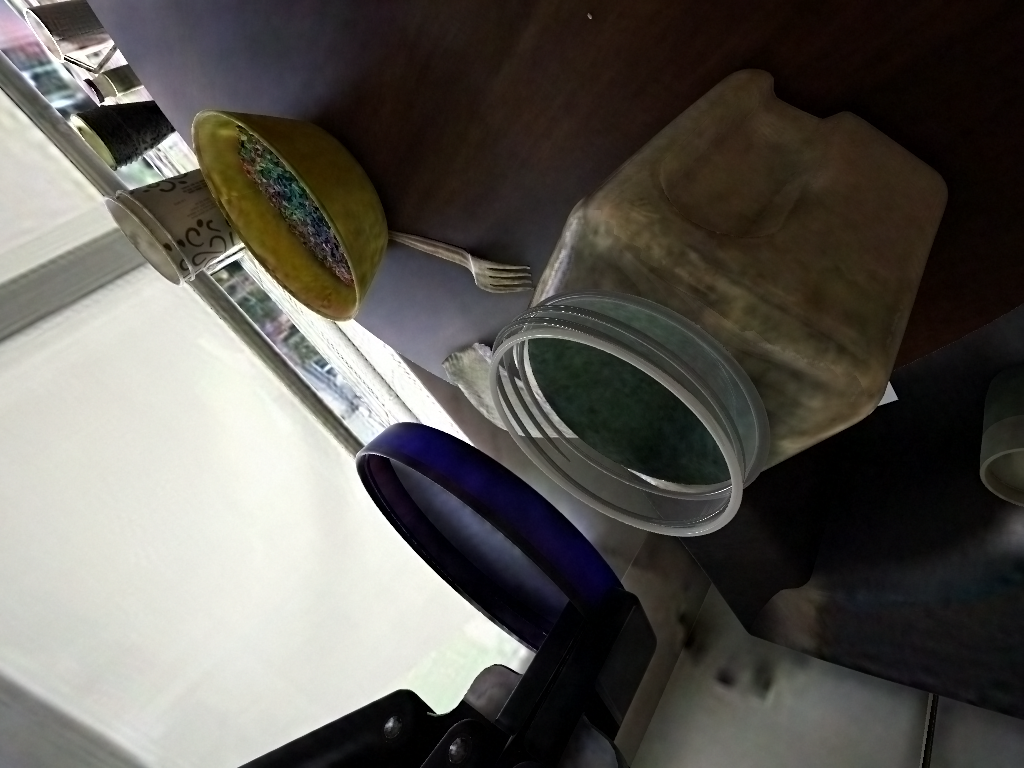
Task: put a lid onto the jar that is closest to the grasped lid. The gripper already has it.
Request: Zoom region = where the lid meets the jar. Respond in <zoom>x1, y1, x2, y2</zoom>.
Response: <zoom>330, 248, 850, 768</zoom>
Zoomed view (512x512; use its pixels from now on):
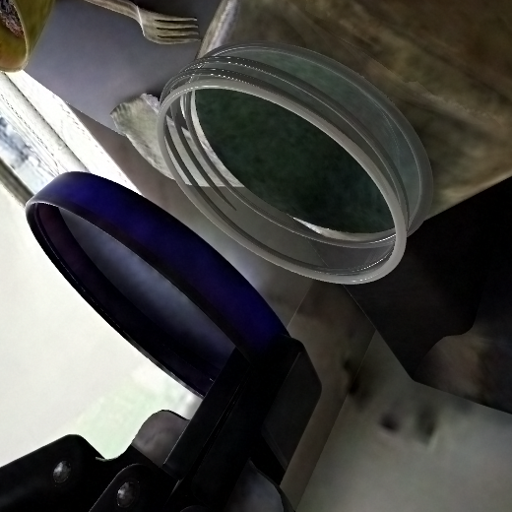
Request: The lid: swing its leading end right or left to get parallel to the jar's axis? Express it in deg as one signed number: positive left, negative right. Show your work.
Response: Leading end at [166, 283]
10 mm back along its center line: [146, 308]
If it were straight, that would be at [147, 309]
The difference has a component of 0.6 px left
At about 3.23 px/mm, that's 0.6 / 3.23 = 0.2 mm
Its back end leans asin(0.2 / 10) = 1° that way, so its leading end points right
Answer: 1
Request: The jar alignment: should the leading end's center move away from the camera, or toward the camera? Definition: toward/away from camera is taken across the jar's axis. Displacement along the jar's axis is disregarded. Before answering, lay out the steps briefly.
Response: Leading end at [166, 283], jar at [262, 193]
Gap along the axis ≈ 33.2 mm
Pushed straight on, it lands at [221, 210]
Its miss has a component of 37.5 px away from the camera
Scale that way ≈ 1.42 px/mm
Offset = 37.5 / 1.42 = 26.4 mm
Answer: toward
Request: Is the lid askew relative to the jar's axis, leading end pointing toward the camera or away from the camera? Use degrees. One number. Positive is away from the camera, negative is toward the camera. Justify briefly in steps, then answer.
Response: Leading end at [166, 283]
10 mm back along its center line: [146, 308]
If it were straight, that would be at [147, 309]
The difference has a component of 0.0 px toward the camera
At about 0.71 px/mm, that's 0.0 / 0.71 = 0.0 mm
Its back end leans asin(0.0 / 10) = 0° that way
Answer: 0
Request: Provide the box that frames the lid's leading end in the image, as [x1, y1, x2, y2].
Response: [55, 168, 306, 389]
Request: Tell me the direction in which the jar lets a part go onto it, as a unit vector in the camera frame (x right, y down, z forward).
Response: [0.59, -0.64, 0.50]
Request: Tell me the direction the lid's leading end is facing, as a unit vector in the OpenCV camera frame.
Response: [0.60, -0.63, 0.50]
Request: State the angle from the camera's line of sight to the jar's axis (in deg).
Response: 59
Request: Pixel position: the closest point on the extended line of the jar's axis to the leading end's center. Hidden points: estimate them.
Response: [201, 278]
